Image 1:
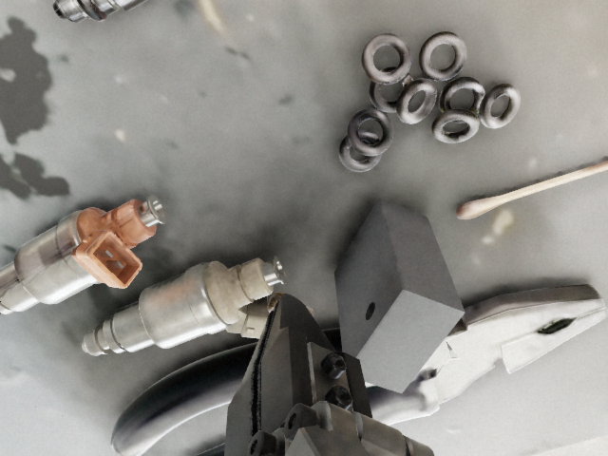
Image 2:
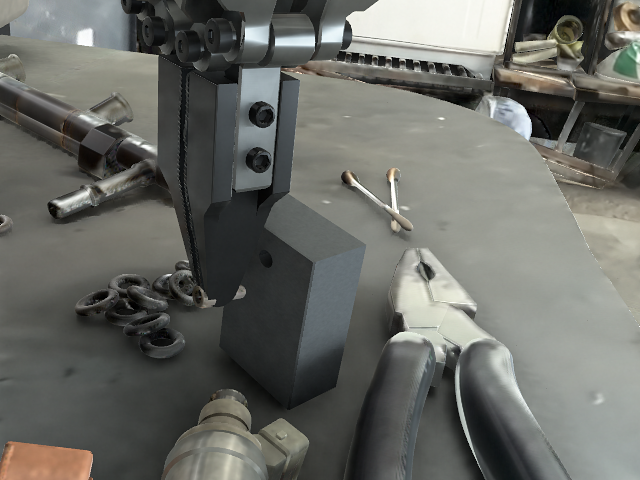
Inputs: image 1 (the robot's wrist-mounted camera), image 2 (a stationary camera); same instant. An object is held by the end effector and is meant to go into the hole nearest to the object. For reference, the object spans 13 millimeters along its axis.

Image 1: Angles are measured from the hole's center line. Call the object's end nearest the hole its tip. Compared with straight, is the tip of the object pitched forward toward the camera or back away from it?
The tip is pitched back away from the camera.

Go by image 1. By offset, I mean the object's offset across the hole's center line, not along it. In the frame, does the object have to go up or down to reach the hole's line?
It has to go up in the frame.

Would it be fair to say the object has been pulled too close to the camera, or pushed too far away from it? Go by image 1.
pushed
